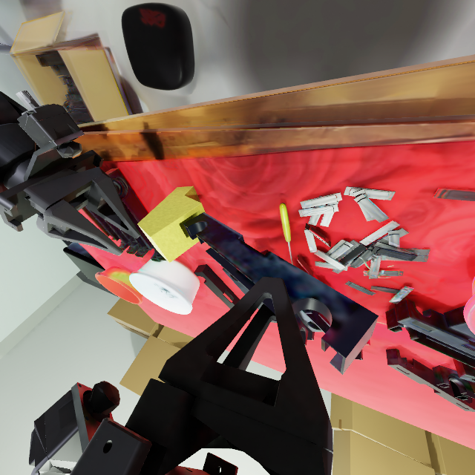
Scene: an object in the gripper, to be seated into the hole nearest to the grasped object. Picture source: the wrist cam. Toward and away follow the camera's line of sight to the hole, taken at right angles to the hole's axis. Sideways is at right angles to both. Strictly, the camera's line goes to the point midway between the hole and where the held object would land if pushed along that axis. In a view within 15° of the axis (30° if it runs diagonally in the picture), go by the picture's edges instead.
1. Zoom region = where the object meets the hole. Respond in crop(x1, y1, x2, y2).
crop(160, 190, 260, 290)
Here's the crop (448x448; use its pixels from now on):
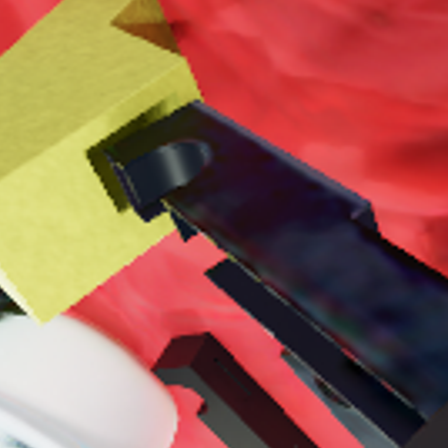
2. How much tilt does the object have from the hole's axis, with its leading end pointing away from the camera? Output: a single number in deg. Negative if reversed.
4
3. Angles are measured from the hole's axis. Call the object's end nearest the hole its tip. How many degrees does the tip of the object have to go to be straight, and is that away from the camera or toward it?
4°, toward the camera
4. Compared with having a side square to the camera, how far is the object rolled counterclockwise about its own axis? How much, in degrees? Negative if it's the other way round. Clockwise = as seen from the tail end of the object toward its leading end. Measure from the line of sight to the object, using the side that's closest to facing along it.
-25
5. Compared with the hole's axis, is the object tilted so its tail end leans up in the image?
no
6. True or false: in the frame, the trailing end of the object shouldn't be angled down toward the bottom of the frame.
True
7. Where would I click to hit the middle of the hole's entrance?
x=147, y=153
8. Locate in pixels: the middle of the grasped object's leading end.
x=165, y=156
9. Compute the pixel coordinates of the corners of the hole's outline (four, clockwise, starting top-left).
x=82, y=151, x=175, y=90, x=205, y=154, x=119, y=215
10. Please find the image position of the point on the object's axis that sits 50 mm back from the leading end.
x=259, y=225
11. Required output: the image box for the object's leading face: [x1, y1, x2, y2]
[102, 97, 222, 213]
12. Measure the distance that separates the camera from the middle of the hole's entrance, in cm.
24.5 cm
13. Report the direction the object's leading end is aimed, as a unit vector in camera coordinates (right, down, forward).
[-0.58, -0.37, 0.72]
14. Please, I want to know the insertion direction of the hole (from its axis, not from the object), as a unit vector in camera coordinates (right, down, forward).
[-0.65, -0.35, 0.68]
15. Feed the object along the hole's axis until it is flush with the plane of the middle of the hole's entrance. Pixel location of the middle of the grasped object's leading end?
x=160, y=153
